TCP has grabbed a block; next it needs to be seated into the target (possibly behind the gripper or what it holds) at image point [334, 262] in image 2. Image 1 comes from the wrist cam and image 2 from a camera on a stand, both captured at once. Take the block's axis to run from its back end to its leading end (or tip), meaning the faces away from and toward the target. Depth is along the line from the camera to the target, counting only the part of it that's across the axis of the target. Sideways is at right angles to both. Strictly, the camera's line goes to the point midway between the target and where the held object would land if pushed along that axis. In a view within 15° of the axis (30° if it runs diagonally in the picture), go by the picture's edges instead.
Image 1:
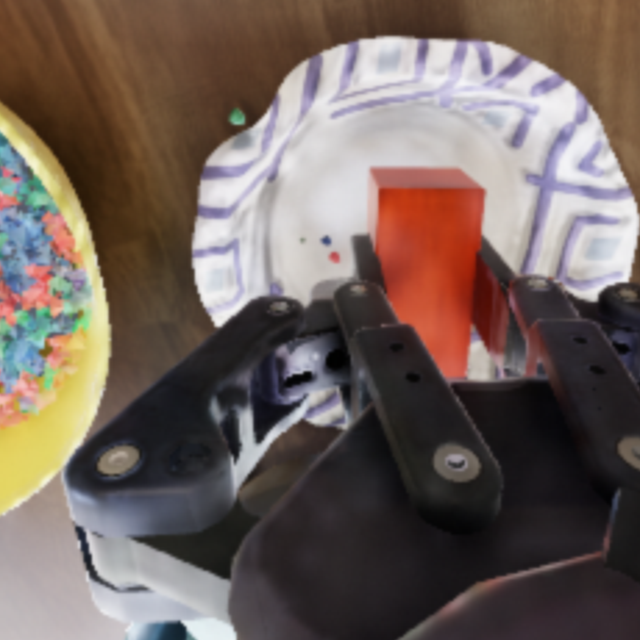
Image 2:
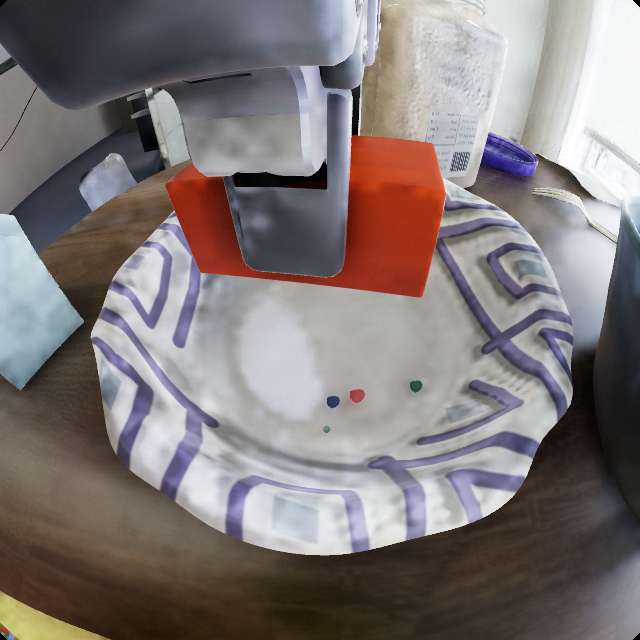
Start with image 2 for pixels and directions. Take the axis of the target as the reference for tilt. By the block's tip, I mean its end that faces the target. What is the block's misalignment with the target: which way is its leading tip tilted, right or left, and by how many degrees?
Right, 3 degrees
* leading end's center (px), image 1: (409, 253)
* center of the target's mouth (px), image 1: (410, 261)
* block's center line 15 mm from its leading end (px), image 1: (417, 271)
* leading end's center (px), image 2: (314, 248)
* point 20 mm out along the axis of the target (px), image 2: (336, 201)
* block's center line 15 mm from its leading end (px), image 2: (310, 201)
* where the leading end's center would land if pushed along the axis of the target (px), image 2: (315, 263)
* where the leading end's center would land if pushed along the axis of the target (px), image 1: (406, 247)
